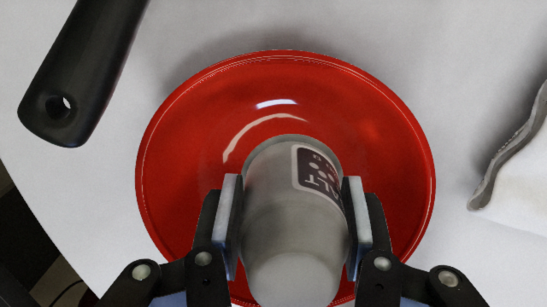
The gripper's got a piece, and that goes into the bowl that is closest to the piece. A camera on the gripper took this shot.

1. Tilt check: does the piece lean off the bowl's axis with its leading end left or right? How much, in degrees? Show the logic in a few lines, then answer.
Leading end at (291, 179)
50 mm back along its center line: (293, 245)
If it were straight, that would be at (291, 245)
The difference has a component of 1.7 px right
At about 2.87 px/mm, that's 1.7 / 2.87 = 0.6 mm
Its tail end leans asin(0.6 / 50) = 1° that way, so its leading end points left
Answer: 1° left
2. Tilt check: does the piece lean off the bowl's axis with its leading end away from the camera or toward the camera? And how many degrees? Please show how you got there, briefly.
If it were straight, the piece would be seen about 27° from end-on
It's seen about 27° from end-on
Its tail end leans 27 - 27 = 0°
Answer: 0°
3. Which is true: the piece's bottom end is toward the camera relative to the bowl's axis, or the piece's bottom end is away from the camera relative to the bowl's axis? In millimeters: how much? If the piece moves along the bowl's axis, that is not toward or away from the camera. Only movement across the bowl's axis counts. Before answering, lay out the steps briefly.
Leading end at (291, 179), bowl at (282, 201)
Gap along the axis ≈ 25.5 mm
Pushed straight in, it lands at (291, 157)
Its miss has a component of 44.0 px toward the camera
Scale that way ≈ 1.68 px/mm
Offset = 44.0 / 1.68 = 26.2 mm
Answer: 26.2 mm toward
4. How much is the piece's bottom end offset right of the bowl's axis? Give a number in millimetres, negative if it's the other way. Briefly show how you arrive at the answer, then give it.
Leading end at (291, 179), bowl at (282, 201)
Gap along the axis ≈ 25.5 mm
Pushed straight in, it lands at (291, 157)
Its miss has a component of 7.7 px right
Scale that way ≈ 1.89 px/mm
Offset = 7.7 / 1.89 = 4.1 mm
Answer: 4.1
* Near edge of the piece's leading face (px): (293, 132)
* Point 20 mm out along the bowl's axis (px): (282, 221)
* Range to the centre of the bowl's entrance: 22.6 cm
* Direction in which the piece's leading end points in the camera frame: [0.03, -0.40, 0.92]
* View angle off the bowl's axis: 30°
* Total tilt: 1°
